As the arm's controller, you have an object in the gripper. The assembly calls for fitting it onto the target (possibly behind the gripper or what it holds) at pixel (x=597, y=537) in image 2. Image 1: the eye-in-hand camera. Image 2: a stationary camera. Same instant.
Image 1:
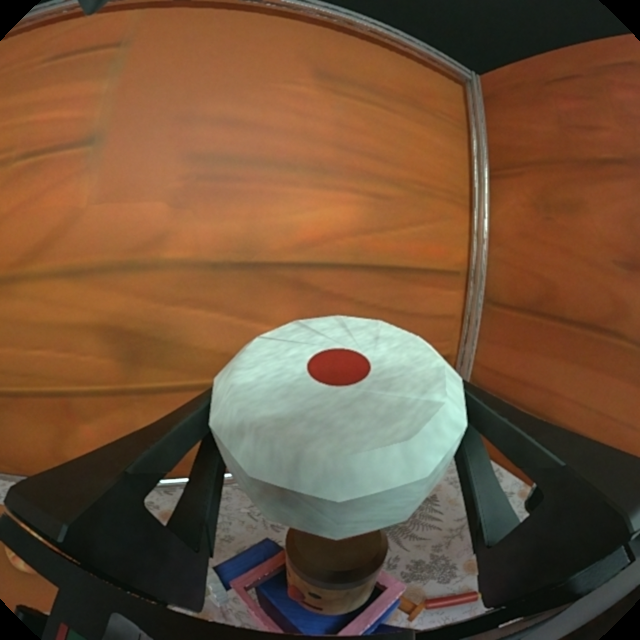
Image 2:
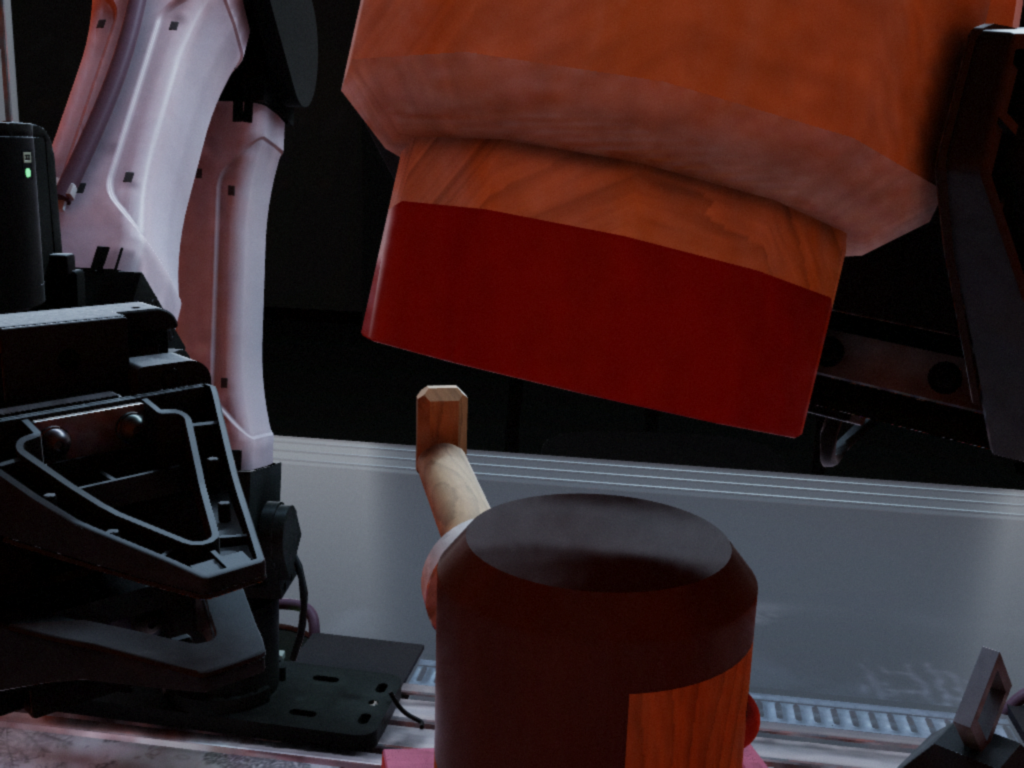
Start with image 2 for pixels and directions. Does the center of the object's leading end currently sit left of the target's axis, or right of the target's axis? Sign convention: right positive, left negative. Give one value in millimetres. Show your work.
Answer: Leading end at [579, 385], target at [597, 537]
Gap along the axis ≈ 25.1 mm
Pushed straight on, it lands at [571, 568]
Its miss has a component of 25.1 px left
Scale that way ≈ 7.22 px/mm
Offset = 25.1 / 7.22 = 3.5 mm
So: -3.5

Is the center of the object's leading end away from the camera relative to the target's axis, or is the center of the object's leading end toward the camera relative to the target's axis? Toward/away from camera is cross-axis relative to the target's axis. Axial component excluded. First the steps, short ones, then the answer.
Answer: Image 2: leading end at [579, 385], target at [597, 537]
Image 1: leading end at [336, 479], target at [338, 535]
Let g be the gap along the axis, d the offset away from image 2's camera, and s the offset to the right in image 2
s ≈ -3.5 mm
In image 2 it looks 19.1 mm out along the axis: 0.93 g + 0.36 d = 19.1
In image 1 it looks 24.1 mm out along the axis: 0.58 g - 0.66 d - 0.47 s = 24.1
Solving: g = 25.2 mm, d = -11.9 mm
So: toward

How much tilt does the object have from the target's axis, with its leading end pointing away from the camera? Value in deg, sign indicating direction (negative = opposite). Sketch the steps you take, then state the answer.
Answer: If it were straight, the object would be seen about 77° from end-on
It's seen about 88° from end-on
Its top leans 88 - 77 = 11° away from the camera, so its leading end points toward the camera
So: -11
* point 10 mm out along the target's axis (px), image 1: [340, 522]
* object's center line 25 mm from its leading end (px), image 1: [337, 443]
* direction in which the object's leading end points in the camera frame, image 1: [0.03, 0.89, 0.46]
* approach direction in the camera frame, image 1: [-0.04, 0.98, 0.22]
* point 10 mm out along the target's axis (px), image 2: [601, 471]
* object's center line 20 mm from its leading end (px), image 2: [615, 232]
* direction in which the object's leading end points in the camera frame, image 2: [-0.22, 0.97, 0.04]
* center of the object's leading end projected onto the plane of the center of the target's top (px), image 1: [332, 515]

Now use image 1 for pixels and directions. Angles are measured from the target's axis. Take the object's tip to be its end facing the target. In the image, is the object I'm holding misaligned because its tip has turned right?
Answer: Yes

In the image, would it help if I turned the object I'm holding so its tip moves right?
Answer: No
